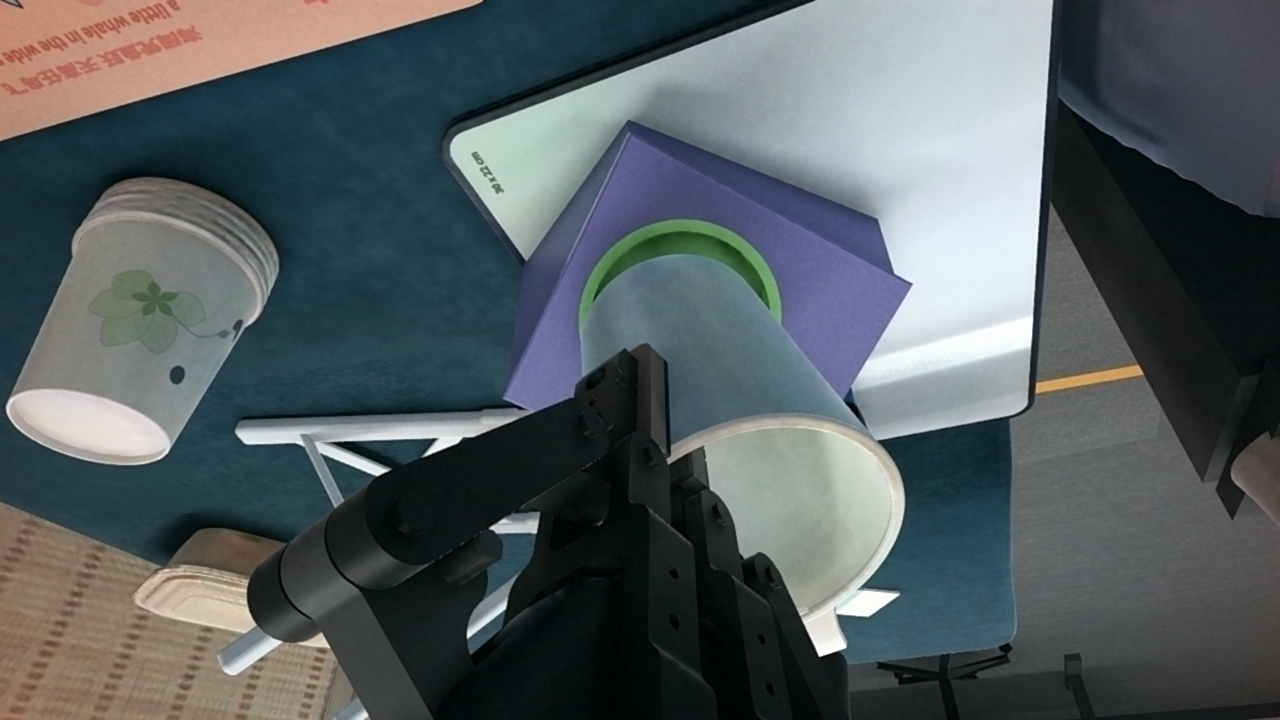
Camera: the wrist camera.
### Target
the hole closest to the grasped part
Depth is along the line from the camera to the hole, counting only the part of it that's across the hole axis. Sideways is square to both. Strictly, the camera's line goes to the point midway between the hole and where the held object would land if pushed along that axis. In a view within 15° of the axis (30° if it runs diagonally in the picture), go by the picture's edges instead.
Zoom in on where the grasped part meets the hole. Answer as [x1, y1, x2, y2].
[460, 20, 1000, 560]
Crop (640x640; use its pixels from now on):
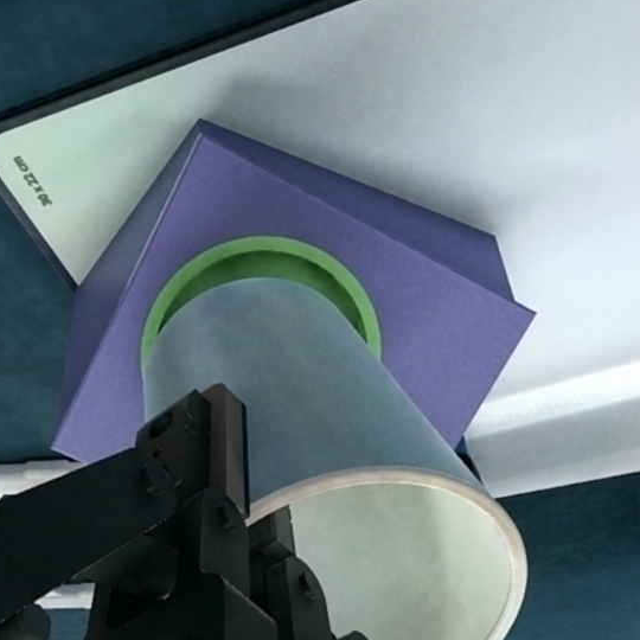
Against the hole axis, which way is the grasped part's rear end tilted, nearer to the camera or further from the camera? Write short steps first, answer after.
If it were straight, the grasped part would be seen about 16° from end-on
It's seen about 33° from end-on
Its rear end leans 33 - 16 = 17° further from the camera, so its leading end points nearer to the camera
=> Further
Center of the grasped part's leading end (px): (250, 373)
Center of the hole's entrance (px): (261, 358)
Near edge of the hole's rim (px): (214, 262)
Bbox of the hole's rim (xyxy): [154, 250, 367, 459]
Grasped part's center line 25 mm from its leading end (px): (268, 419)
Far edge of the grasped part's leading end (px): (288, 447)
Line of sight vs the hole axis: 15°
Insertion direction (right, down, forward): [-0.07, -0.28, 0.96]
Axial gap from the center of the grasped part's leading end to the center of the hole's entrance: 10.2 mm
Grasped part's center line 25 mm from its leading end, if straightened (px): (260, 396)
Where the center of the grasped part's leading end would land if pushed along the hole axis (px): (246, 365)
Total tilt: 18°
